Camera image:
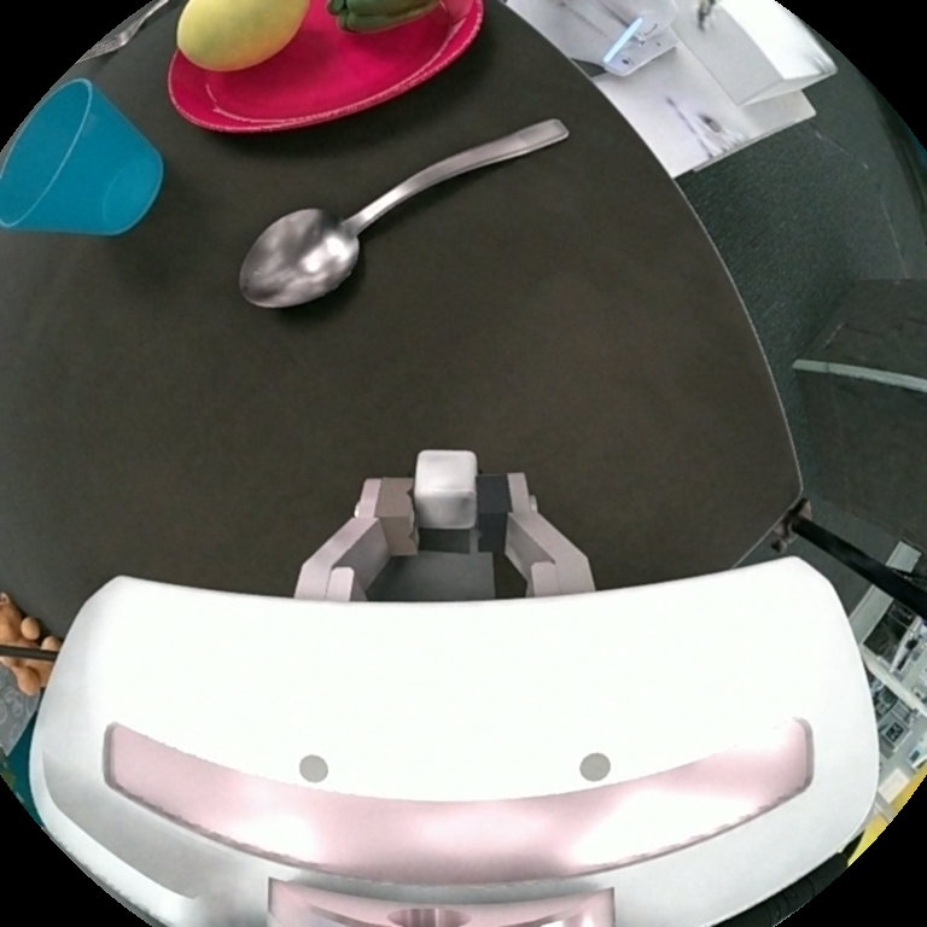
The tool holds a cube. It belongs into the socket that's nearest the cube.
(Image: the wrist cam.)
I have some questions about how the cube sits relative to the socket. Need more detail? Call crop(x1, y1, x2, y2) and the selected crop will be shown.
crop(370, 460, 520, 610)
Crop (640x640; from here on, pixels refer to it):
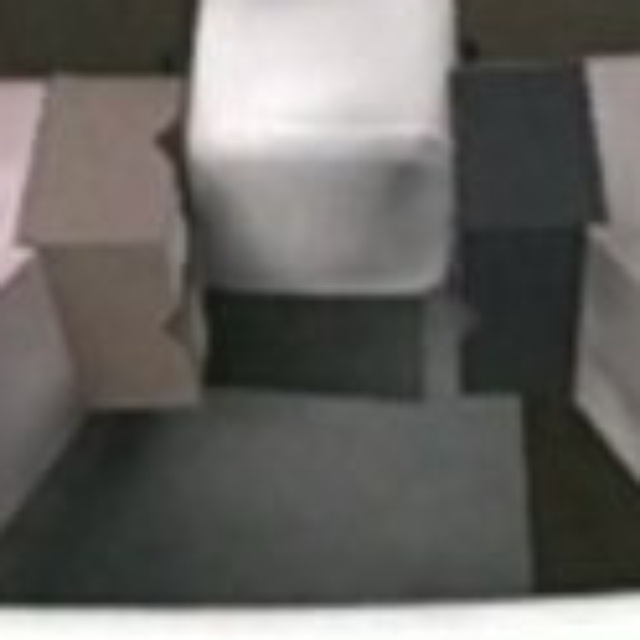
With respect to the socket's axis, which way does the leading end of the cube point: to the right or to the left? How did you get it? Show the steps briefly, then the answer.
Leading end at (324, 205)
10 mm back along its center line: (325, 121)
If it were straight, that would be at (343, 126)
The difference has a component of 19.6 px to the left
At about 13.62 px/mm, that's 19.6 / 13.62 = 1.4 mm
Its tail end leans asin(1.4 / 10) = 8° that way, so its leading end points to the right
Final answer: Right
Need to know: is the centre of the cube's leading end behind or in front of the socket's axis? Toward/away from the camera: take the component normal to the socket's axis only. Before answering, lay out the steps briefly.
Leading end at (324, 205), socket at (311, 273)
Gap along the axis ≈ 12.0 mm
Pushed straight in, it lands at (304, 288)
Its miss has a component of 16.2 px toward the viewer
Scale that way ≈ 9.8 px/mm
Offset = 16.2 / 9.8 = 1.7 mm
Final answer: In front
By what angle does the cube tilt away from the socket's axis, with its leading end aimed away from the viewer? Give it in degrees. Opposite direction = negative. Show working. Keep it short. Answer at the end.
If it were straight, the cube would be seen about 37° from end-on
It's seen about 38° from end-on
Its tail end leans 38 - 37 = 1° away from the viewer, so its leading end points toward the viewer
Final answer: -1
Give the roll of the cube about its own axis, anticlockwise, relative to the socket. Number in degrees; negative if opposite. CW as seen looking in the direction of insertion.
0
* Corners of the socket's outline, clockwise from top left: (180, 149), (444, 175), (453, 406), (161, 381)
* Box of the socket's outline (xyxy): [161, 149, 453, 406]
